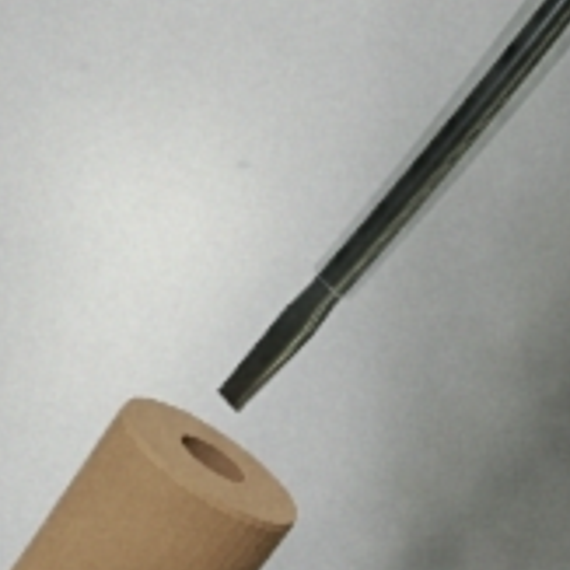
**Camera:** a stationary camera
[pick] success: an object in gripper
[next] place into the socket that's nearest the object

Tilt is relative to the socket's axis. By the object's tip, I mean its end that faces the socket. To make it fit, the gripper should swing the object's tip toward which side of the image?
Right
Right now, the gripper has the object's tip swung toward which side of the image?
Left
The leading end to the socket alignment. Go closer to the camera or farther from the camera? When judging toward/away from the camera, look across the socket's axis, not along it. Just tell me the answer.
closer
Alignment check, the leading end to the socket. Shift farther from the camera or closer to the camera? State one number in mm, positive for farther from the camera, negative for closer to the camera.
-8.5
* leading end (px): (227,402)
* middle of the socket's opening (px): (213,458)
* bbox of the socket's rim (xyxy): [180, 435, 244, 482]
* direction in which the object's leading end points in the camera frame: [-0.61, 0.75, 0.24]
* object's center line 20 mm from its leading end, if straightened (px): (356,208)
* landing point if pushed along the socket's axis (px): (211,424)
